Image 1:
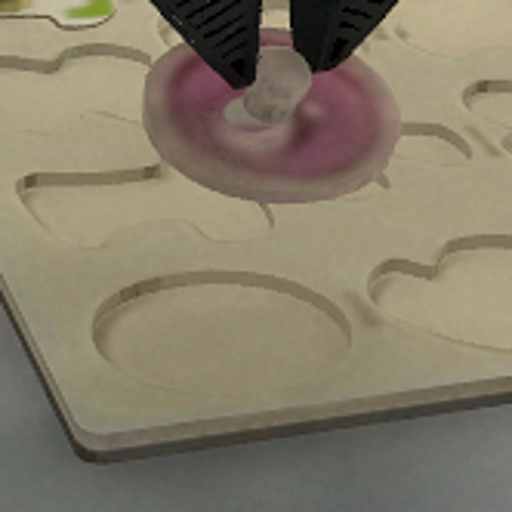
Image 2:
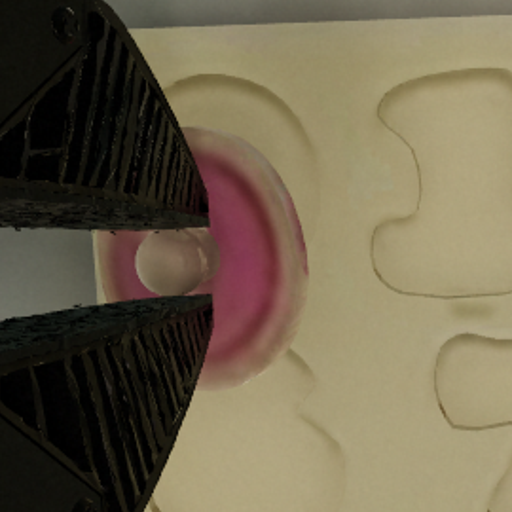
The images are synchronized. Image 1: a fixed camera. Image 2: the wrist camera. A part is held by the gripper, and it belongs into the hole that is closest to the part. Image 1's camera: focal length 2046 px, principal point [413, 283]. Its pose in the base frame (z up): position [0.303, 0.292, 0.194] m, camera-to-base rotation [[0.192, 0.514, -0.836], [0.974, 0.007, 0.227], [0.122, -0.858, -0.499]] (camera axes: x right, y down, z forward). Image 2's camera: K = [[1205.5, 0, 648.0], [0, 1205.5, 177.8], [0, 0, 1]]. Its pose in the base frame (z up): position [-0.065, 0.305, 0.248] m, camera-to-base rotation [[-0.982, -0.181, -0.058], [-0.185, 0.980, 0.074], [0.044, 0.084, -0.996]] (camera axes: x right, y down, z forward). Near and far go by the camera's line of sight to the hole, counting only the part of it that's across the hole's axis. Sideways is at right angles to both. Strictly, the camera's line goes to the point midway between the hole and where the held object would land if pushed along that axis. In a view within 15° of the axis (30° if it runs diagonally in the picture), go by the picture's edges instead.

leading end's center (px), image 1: [272, 121]
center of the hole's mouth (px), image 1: [222, 329]
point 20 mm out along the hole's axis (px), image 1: [231, 228]
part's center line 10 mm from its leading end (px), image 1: [285, 78]
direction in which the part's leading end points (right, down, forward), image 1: [-0.26, 0.65, 0.71]
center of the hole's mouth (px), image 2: [218, 188]
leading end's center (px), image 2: [203, 257]
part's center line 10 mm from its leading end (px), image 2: [164, 268]
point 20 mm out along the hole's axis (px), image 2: [184, 198]
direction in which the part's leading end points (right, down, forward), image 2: [0.28, -0.10, 0.95]
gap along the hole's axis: 36 mm
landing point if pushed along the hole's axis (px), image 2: [260, 231]
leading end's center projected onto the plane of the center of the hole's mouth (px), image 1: [254, 301]
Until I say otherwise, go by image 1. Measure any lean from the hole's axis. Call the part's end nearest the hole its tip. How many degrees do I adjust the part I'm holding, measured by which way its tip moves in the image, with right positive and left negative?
8°
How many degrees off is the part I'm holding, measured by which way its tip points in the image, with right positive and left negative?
-8°
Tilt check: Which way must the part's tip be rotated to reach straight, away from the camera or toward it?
The tip must be rotated 17° toward the camera.
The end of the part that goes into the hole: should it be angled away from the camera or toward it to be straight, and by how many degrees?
Toward the camera, 17°
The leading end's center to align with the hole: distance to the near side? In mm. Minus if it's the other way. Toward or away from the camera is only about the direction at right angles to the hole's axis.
+11
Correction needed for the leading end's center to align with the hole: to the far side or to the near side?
near side
